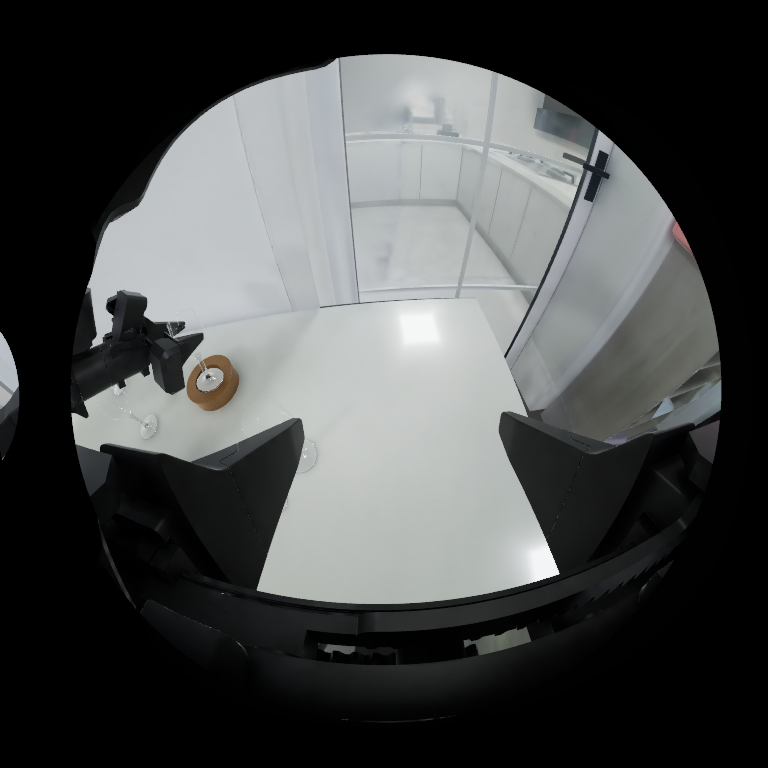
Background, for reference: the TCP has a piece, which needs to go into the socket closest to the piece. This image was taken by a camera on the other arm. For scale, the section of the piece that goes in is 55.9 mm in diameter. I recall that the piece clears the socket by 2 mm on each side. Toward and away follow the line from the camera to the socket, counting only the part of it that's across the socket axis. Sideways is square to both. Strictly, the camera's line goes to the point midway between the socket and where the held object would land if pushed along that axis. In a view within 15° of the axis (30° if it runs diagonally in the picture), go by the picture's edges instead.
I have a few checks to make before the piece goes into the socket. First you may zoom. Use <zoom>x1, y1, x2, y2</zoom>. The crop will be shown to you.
<zoom>140, 290, 290, 440</zoom>
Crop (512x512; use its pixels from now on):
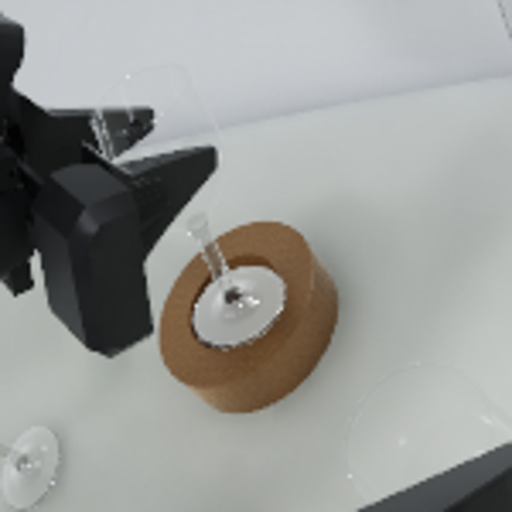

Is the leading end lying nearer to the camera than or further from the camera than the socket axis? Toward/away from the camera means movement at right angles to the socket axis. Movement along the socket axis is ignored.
nearer

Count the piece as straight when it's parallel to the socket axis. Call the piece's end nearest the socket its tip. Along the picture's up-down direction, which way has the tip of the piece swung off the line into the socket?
Downward

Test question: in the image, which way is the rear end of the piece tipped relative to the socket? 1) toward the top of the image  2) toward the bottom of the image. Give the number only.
1
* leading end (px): [239, 308]
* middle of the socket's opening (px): [232, 300]
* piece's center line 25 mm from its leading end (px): [222, 276]
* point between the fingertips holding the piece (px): [181, 137]
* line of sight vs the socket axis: 48°
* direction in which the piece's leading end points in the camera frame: [-0.10, 0.63, 0.77]
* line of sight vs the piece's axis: 48°
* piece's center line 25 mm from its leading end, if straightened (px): [215, 282]
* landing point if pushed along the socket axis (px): [244, 313]
